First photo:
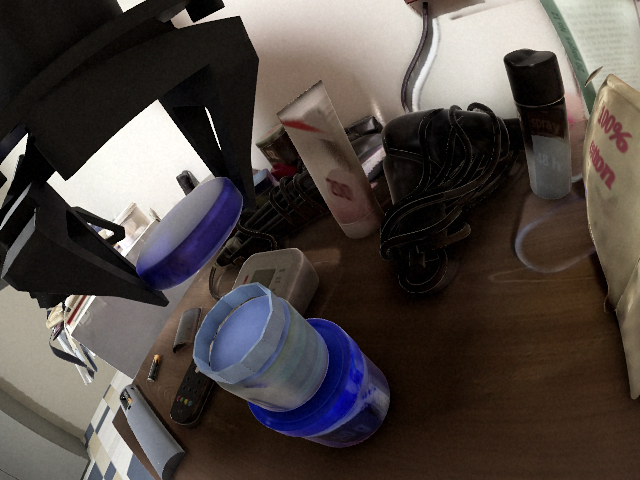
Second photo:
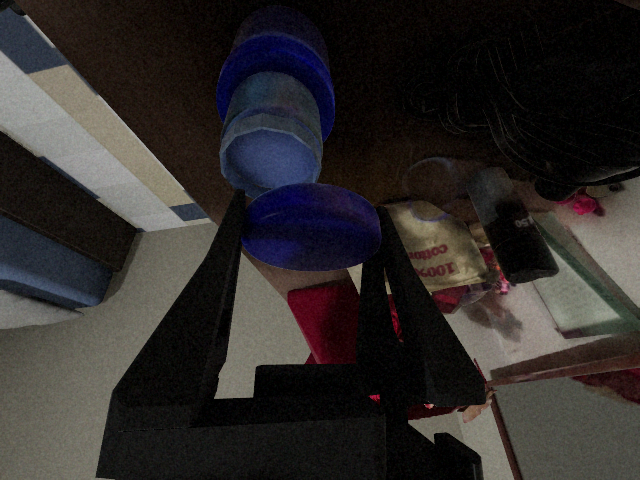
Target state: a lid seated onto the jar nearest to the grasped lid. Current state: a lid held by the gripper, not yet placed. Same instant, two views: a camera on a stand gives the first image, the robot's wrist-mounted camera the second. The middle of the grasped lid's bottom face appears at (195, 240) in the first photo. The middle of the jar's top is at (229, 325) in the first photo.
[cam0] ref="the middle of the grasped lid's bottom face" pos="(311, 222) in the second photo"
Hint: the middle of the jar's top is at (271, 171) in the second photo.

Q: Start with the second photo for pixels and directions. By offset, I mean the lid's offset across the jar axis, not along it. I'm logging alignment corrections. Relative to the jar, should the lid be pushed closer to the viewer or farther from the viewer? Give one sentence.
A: It should be pushed farther from the viewer.
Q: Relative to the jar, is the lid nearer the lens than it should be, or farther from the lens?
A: Nearer
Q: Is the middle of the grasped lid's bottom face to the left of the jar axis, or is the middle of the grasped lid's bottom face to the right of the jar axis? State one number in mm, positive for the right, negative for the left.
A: 19.9
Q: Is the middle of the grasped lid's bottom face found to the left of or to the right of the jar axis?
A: right
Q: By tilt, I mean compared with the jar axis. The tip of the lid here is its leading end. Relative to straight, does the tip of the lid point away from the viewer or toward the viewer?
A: toward
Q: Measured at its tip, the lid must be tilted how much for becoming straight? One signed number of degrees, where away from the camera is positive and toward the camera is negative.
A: +3.6°
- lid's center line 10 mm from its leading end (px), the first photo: (181, 226)
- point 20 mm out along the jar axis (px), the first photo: (200, 301)
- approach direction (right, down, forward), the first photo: [0.51, 0.68, 0.53]
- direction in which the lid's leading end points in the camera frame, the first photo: [0.48, 0.66, 0.58]
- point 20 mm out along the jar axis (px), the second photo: (269, 199)
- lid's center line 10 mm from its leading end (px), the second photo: (310, 242)
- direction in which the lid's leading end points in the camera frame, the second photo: [-0.02, -0.88, 0.47]
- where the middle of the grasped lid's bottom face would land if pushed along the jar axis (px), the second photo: (309, 163)
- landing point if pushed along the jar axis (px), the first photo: (247, 291)
